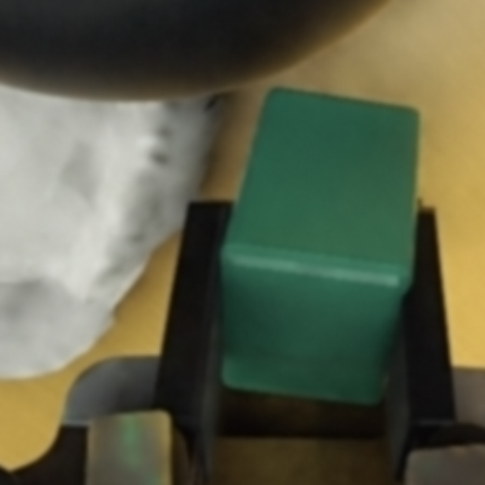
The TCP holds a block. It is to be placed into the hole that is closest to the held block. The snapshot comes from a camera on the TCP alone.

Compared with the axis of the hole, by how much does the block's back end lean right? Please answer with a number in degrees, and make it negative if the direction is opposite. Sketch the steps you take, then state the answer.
Leading end at x=316, y=307
30 mm back along its center line: x=329, y=202
If it were straight, that would be at x=312, y=212
The difference has a component of 17.3 px right
At about 5.92 px/mm, that's 17.3 / 5.92 = 2.9 mm
Its back end leans asin(2.9 / 30) = 6° that way, so its leading end points left
Final answer: 6
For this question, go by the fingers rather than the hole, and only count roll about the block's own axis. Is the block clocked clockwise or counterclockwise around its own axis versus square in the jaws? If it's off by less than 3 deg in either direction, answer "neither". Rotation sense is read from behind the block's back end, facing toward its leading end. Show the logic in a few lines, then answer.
Across its leading end, its midline runs from x=243, y=298 to x=388, y=317
Square in the fingers, that would run from x=242, y=304 to x=388, y=311
So it's rolled about 6° clockwise
Final answer: Clockwise
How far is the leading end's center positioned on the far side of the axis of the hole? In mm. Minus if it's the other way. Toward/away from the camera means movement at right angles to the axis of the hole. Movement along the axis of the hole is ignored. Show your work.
Leading end at x=316, y=307, hole at x=305, y=327
Gap along the axis ≈ 4.7 mm
Pushed straight in, it lands at x=316, y=320
Its miss has a component of 6.1 px away from the camera
Scale that way ≈ 4.37 px/mm
Offset = 6.1 / 4.37 = 1.4 mm
Final answer: 1.4
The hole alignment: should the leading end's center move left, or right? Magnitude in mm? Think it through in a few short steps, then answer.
Leading end at x=316, y=307, hole at x=305, y=327
Gap along the axis ≈ 4.7 mm
Pushed straight in, it lands at x=316, y=320
Its miss has a component of 11.6 px right
Scale that way ≈ 5.07 px/mm
Offset = 11.6 / 5.07 = 2.3 mm
Final answer: Left, 2.3 mm
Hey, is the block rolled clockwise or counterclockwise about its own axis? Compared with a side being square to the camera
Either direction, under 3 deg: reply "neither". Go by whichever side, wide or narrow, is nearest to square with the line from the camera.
neither
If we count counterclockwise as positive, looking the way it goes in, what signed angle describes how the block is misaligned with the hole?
-4°
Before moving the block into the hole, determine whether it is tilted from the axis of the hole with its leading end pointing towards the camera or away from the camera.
Towards
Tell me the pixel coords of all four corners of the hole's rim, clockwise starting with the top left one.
x=235, y=232, x=390, y=236, x=389, y=440, x=201, y=437
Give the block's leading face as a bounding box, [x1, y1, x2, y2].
[221, 221, 394, 409]
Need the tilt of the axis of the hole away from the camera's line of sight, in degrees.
31 deg
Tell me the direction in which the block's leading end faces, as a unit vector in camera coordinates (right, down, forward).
[-0.16, 0.71, 0.68]
